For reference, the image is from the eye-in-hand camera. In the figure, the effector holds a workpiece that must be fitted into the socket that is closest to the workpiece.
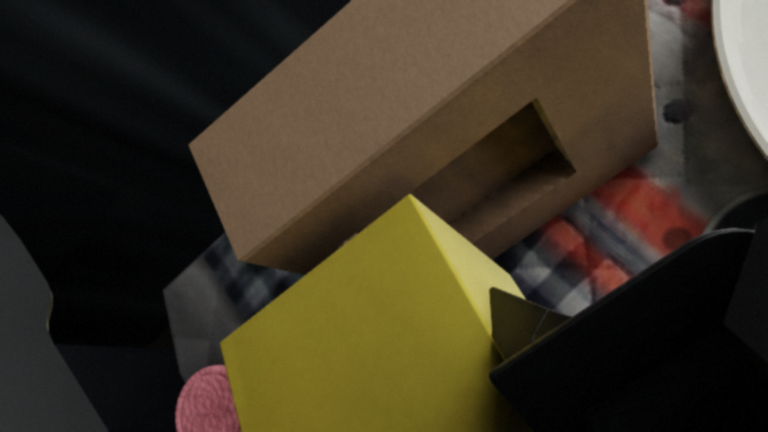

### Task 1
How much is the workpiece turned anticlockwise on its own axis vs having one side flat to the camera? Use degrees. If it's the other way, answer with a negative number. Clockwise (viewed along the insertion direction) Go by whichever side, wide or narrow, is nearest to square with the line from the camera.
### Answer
22
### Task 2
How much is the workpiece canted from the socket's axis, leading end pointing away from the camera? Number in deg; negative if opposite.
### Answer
12
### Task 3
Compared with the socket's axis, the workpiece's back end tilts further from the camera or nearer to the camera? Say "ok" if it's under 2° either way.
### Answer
Nearer
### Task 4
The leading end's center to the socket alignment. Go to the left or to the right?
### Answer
Right
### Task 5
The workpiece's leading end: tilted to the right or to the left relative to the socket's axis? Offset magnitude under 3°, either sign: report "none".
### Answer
none
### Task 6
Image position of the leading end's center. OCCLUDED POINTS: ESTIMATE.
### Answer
(378, 304)
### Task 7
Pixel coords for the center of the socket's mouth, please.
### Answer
(470, 205)
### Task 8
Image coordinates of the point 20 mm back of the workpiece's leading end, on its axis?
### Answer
(409, 369)
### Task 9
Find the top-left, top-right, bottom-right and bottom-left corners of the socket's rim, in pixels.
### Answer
(336, 247), (536, 97), (576, 171), (426, 276)
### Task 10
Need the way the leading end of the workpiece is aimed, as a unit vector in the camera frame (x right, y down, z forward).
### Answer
[-0.38, -0.71, 0.59]
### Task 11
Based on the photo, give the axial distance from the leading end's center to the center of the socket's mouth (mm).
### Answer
13.2
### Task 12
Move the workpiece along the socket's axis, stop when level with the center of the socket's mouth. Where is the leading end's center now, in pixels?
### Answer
(356, 263)
